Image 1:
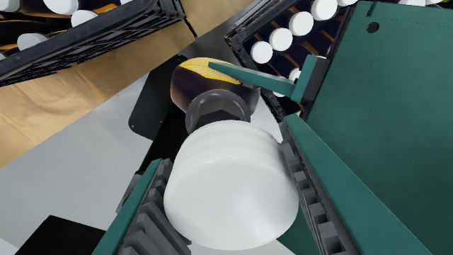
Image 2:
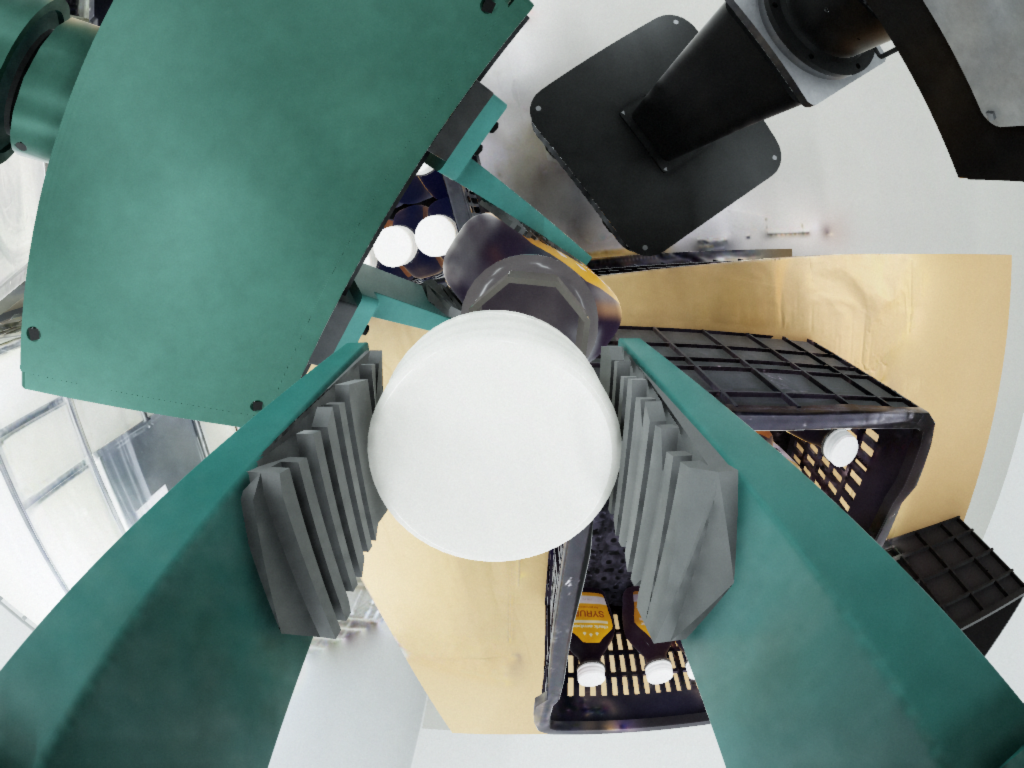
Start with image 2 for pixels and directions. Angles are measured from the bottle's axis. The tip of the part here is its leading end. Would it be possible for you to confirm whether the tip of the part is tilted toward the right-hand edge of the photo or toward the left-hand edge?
It is tilted toward the left-hand edge.
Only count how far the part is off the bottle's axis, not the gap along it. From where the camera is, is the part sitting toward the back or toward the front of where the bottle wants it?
back
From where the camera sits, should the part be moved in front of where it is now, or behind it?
in front
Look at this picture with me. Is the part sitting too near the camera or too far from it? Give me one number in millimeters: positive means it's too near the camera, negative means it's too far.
-5.5 mm
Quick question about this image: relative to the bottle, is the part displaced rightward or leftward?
It's displaced leftward.
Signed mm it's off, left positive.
3.4 mm
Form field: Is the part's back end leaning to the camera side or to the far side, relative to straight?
The back end leans 2° to the camera side.
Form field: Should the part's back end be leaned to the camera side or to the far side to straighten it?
The back end should be leaned 2° to the far side.
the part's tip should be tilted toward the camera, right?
yes
